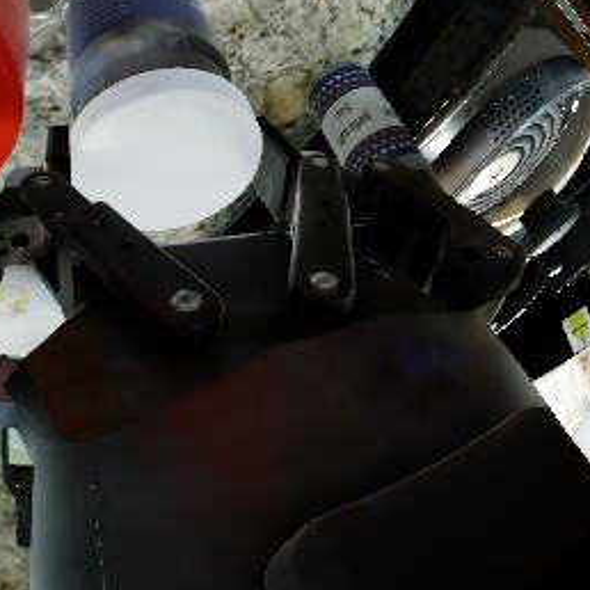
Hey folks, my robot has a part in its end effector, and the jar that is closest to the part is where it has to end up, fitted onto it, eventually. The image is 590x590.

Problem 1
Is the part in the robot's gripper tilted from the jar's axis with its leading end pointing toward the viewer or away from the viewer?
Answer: Away

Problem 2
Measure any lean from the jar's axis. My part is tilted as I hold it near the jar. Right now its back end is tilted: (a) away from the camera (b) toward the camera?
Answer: b

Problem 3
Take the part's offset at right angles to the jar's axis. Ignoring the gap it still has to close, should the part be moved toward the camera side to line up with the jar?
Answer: No

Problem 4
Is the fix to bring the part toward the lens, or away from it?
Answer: Away from the lens, 3.6 mm.

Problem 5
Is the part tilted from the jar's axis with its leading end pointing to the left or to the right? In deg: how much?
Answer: 0°
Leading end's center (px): (162, 147)
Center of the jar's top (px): (159, 129)
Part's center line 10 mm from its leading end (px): (167, 168)
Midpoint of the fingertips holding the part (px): (156, 141)
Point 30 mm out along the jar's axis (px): (175, 196)
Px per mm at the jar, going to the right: 2.7
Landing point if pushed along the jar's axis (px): (156, 123)
